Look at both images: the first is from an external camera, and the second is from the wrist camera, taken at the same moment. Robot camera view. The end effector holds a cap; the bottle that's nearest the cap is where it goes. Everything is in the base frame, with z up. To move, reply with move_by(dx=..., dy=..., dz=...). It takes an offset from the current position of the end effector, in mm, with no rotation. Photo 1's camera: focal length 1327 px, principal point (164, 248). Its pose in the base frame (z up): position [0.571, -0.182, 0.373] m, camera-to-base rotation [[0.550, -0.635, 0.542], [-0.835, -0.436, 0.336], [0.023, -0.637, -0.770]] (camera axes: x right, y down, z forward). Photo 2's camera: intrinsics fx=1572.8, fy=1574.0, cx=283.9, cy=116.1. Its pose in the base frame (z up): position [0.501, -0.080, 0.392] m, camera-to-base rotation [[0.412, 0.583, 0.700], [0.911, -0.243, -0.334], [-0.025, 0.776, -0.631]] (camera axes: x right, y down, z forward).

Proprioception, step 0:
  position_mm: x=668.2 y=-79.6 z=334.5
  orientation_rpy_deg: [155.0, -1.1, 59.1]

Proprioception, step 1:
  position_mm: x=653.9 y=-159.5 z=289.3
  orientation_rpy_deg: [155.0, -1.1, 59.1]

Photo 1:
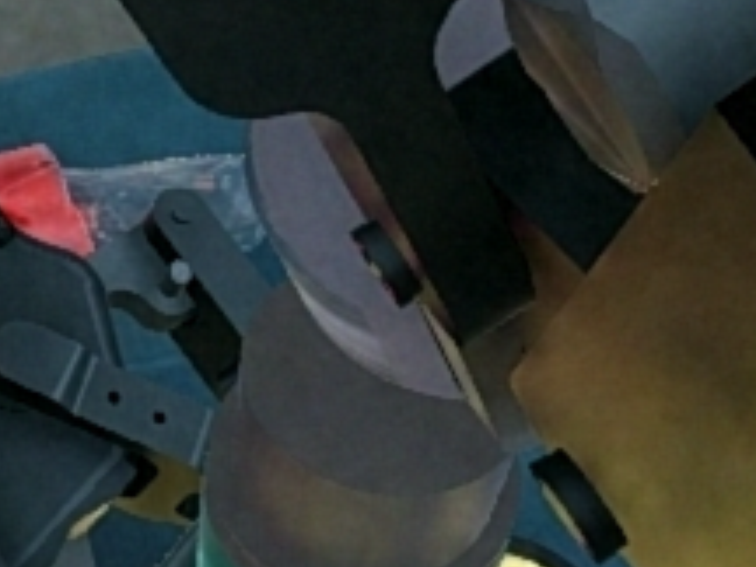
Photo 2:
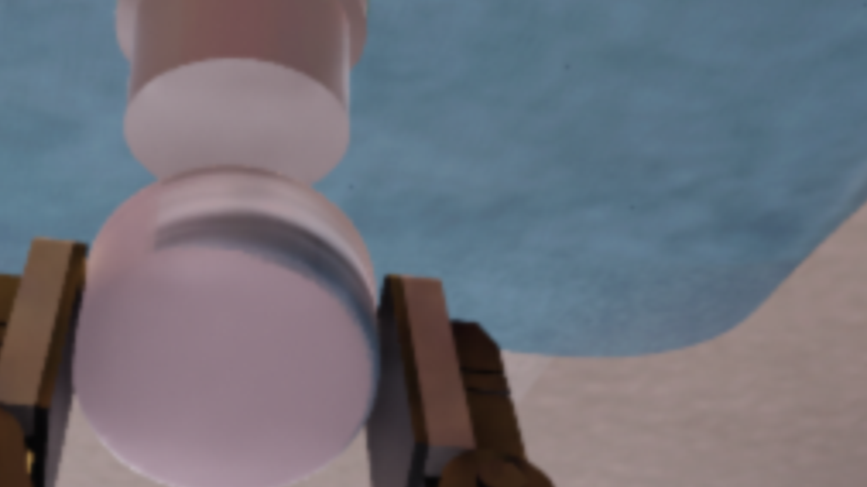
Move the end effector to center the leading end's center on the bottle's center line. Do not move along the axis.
move_by(dx=-7.3, dy=3.6, dz=0.0)
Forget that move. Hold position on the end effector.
move_by(dx=0.0, dy=0.0, dz=0.0)
